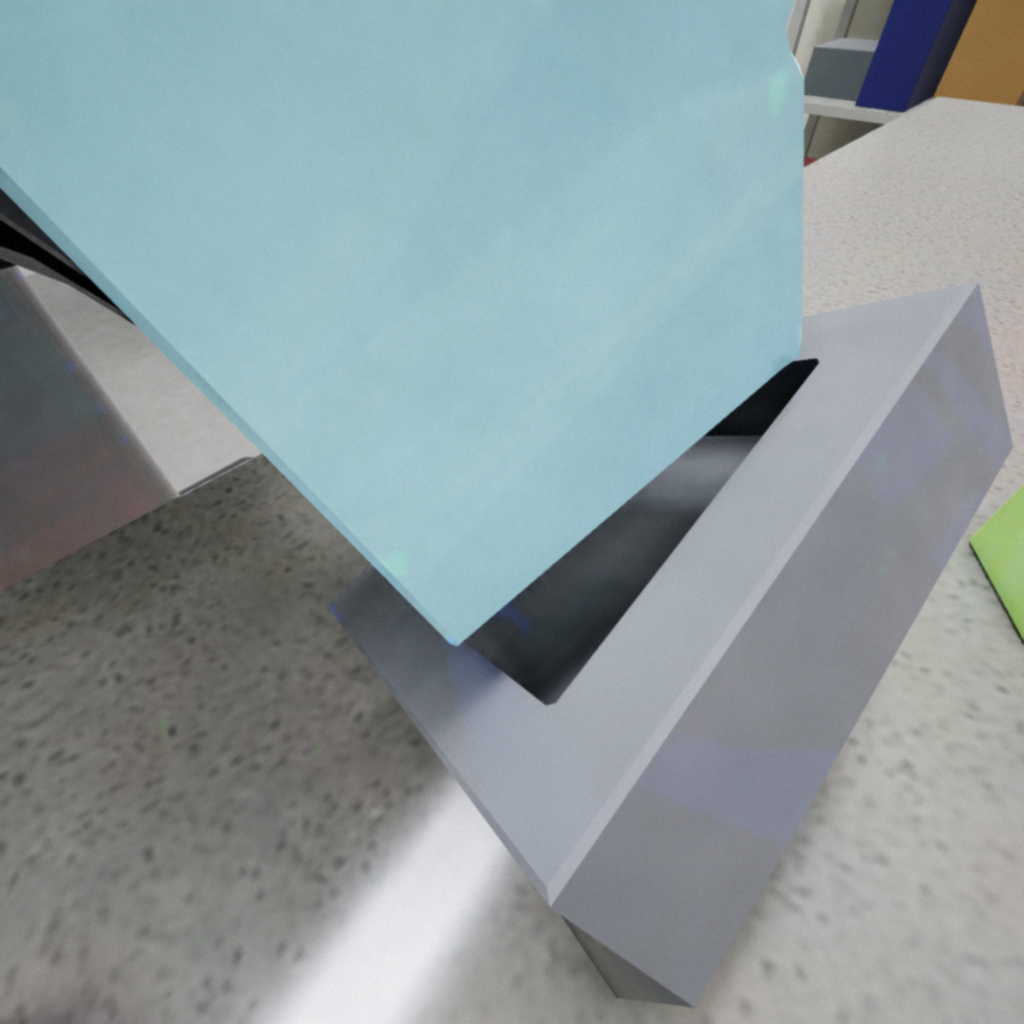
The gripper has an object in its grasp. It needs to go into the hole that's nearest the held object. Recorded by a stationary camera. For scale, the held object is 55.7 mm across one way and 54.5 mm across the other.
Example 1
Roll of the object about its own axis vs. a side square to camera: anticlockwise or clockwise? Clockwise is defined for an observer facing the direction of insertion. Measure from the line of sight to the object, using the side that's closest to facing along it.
anticlockwise
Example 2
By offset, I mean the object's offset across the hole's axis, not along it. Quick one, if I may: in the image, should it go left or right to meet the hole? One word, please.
left
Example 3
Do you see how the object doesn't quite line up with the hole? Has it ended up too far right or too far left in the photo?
It's ended up too far right.
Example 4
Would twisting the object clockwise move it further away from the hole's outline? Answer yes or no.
Yes
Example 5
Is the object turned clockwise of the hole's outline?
Yes.
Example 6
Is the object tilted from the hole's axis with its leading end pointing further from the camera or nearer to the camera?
further
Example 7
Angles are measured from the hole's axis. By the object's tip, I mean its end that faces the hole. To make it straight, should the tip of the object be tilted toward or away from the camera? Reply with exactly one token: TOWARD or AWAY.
TOWARD
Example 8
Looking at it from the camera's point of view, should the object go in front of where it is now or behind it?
behind
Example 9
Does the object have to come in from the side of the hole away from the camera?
No
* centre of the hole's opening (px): (559, 489)
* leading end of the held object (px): (514, 411)
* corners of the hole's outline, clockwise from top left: (563, 391), (823, 357), (550, 709), (382, 578)
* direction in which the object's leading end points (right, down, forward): [0.37, 0.63, 0.69]
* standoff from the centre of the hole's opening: 16.3 mm
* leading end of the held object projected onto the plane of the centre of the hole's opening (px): (570, 489)
